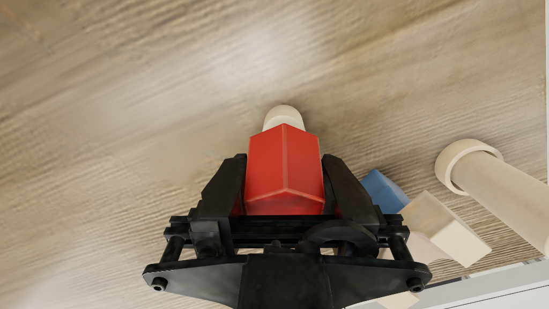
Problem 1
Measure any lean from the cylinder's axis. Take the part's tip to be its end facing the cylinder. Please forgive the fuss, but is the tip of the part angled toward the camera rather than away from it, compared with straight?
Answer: Yes

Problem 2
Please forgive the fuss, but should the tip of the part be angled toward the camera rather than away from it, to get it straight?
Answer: No

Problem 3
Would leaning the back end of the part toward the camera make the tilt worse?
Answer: No

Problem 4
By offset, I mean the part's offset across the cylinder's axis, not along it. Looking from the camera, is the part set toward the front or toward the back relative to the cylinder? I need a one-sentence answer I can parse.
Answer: It is set toward the back.

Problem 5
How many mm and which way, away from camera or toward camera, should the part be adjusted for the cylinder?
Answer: 1.5 mm toward the camera.

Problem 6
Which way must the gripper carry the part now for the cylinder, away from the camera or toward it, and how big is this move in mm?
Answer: Toward the camera, 1.5 mm.
